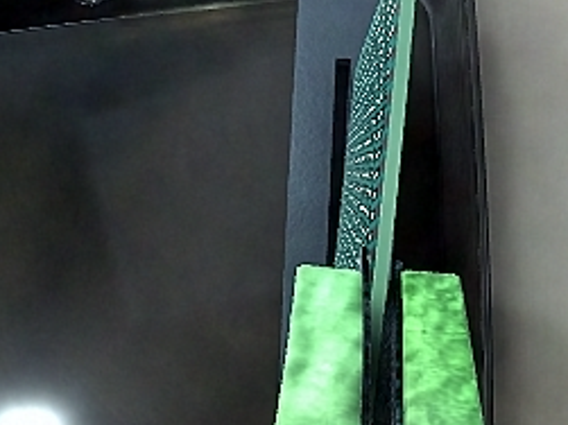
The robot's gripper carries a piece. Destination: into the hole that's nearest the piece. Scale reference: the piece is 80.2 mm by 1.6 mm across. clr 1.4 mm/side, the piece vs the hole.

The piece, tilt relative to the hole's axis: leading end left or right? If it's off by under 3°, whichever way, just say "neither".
neither
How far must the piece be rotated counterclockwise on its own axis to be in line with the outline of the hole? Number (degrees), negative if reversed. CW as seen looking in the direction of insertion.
3
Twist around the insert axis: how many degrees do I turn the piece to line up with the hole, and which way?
3°, counterclockwise
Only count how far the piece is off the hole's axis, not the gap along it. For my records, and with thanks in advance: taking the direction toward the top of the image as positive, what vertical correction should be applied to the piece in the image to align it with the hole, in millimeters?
+2.5 mm
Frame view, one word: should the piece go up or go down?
up
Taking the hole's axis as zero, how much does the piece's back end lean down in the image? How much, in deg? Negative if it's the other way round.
1
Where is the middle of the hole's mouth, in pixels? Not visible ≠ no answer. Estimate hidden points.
x=336, y=205
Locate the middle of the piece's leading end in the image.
x=342, y=214
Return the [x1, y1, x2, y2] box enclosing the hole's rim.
[322, 57, 351, 350]
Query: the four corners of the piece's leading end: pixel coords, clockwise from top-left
x=354, y=71, x=360, y=72, x=330, y=353, x=324, y=353
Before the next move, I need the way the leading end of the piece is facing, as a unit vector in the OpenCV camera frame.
[-0.04, 0.19, 0.98]
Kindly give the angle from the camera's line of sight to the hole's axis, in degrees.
3°
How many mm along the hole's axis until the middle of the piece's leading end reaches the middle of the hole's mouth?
Hard to tell from nearly end-on: roughly 0 to 12 mm. A side view would help.
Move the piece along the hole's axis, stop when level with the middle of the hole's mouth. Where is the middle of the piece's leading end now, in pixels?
x=342, y=214
